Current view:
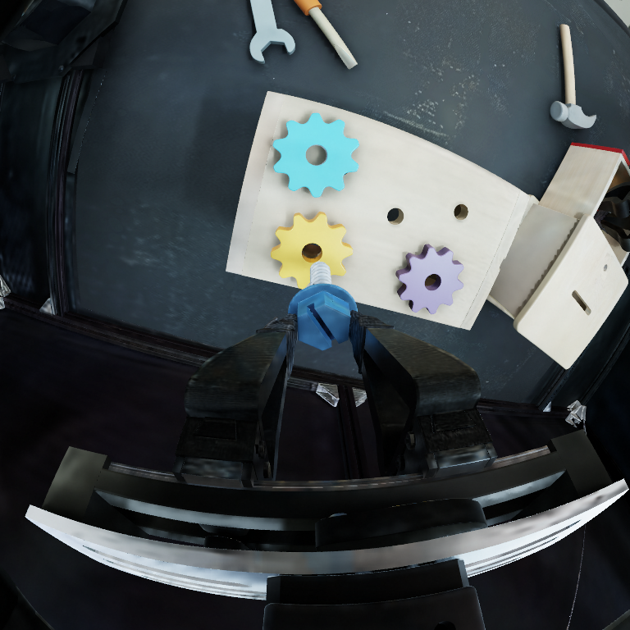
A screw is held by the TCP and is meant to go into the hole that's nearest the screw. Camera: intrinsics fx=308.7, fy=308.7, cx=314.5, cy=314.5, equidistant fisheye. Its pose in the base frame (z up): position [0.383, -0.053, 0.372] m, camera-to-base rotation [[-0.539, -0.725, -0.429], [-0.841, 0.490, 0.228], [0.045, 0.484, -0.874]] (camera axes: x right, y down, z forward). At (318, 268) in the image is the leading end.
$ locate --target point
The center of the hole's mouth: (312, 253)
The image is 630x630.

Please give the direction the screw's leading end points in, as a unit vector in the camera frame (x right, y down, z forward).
[-0.02, -0.59, 0.81]
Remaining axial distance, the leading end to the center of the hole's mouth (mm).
12.5 mm
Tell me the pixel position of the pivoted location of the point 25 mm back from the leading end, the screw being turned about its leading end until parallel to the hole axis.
(321, 284)
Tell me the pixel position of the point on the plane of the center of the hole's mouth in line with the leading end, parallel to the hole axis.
(317, 262)
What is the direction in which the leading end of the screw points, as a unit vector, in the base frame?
[0.09, -0.09, -0.99]
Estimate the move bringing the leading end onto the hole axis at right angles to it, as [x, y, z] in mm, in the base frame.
[7.5, -0.3, 0.0]
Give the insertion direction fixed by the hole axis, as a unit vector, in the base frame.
[0.00, 0.00, -1.00]
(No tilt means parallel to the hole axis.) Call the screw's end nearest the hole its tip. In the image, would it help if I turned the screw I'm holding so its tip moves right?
No
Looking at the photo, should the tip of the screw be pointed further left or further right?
It should be pointed further left.
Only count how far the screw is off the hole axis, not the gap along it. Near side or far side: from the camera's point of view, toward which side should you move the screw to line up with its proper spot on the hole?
Near side
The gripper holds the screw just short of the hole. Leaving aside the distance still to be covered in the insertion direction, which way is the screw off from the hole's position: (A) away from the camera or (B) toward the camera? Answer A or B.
A
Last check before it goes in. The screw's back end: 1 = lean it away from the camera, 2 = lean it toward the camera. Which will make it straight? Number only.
2
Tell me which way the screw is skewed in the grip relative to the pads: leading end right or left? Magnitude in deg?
0 degrees
